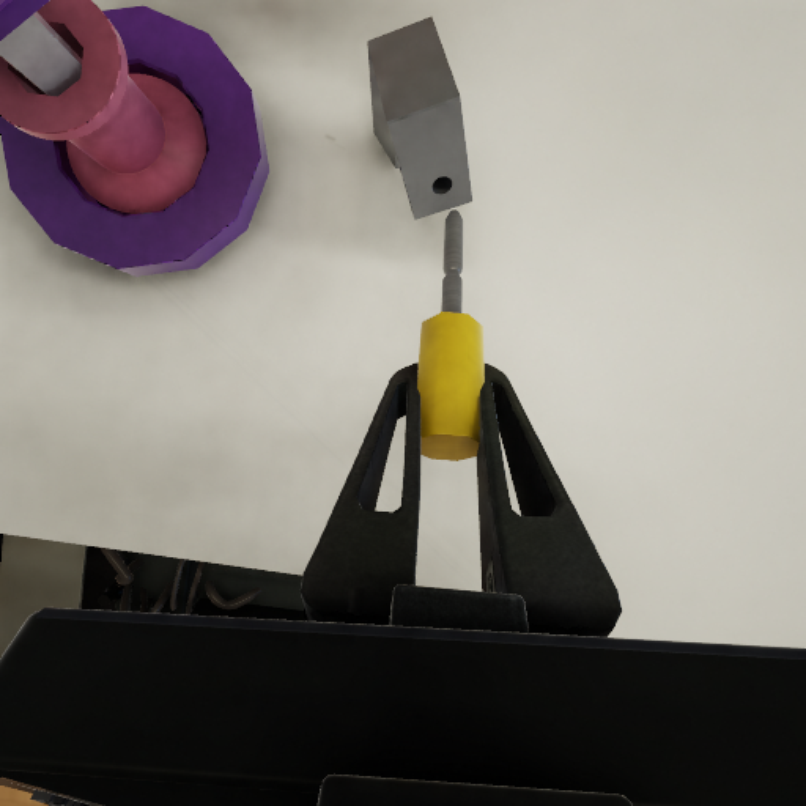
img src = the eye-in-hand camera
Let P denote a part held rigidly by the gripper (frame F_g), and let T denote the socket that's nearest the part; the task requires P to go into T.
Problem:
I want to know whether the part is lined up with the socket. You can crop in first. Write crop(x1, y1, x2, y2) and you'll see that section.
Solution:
crop(390, 140, 550, 300)
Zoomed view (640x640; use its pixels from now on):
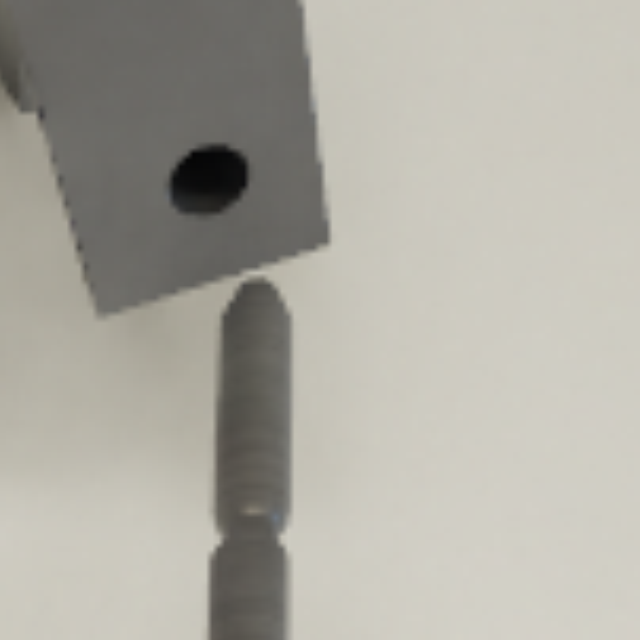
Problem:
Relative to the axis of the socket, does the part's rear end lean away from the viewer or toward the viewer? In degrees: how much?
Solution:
7 deg toward
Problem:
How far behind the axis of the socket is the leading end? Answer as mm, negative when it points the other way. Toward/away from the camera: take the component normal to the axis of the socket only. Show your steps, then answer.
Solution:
Leading end at (257, 292), socket at (208, 181)
Gap along the axis ≈ 11.5 mm
Pushed straight in, it lands at (228, 194)
Its miss has a component of 19.4 px away from the viewer
Scale that way ≈ 9.5 px/mm
Offset = 19.4 / 9.5 = 2.0 mm
Answer: 2.0
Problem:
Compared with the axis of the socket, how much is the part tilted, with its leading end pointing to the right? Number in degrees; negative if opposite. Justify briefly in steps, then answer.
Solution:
Leading end at (257, 292)
30 mm back along its center line: (249, 570)
If it were straight, that would be at (342, 578)
The difference has a component of 86.5 px to the left
At about 13.67 px/mm, that's 86.5 / 13.67 = 6.3 mm
Its rear end leans asin(6.3 / 30) = 12° that way, so its leading end points to the right
Answer: 12
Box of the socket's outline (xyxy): [167, 145, 249, 216]
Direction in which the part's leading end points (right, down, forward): [0.07, -0.89, 0.46]
